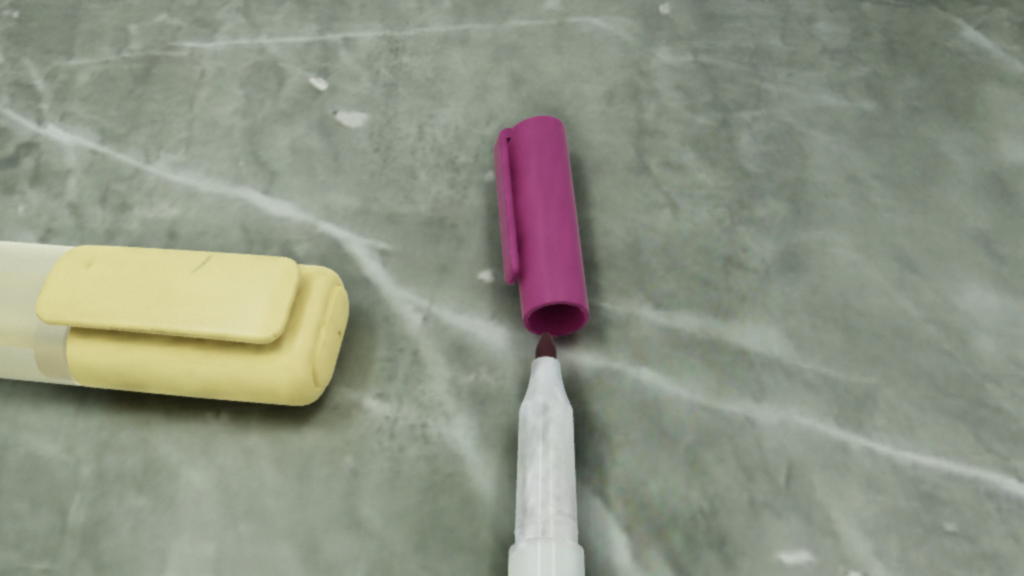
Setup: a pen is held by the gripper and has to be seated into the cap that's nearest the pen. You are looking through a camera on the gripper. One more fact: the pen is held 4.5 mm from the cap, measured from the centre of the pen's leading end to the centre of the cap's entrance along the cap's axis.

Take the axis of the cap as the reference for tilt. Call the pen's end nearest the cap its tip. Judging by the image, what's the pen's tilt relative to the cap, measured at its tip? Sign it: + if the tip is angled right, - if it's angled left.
5°
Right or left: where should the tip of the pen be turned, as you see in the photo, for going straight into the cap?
left
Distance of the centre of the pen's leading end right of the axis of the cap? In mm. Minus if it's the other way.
-2
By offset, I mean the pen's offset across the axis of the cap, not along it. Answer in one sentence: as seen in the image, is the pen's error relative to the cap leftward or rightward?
Its error is leftward.
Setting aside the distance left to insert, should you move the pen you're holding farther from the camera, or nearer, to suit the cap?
Farther
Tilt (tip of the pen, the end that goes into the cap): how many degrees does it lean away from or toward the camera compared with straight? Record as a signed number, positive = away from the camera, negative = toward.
4°
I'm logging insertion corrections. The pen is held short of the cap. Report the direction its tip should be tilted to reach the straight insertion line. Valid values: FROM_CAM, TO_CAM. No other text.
TO_CAM
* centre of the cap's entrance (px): [556, 319]
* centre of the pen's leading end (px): [545, 333]
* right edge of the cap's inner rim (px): [585, 316]
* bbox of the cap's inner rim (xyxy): [527, 303, 584, 335]
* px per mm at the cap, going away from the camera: 3.3
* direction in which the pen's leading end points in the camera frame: [0.02, -0.79, 0.61]
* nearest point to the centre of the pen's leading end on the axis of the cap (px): [558, 343]
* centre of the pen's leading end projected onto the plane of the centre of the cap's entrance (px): [543, 309]
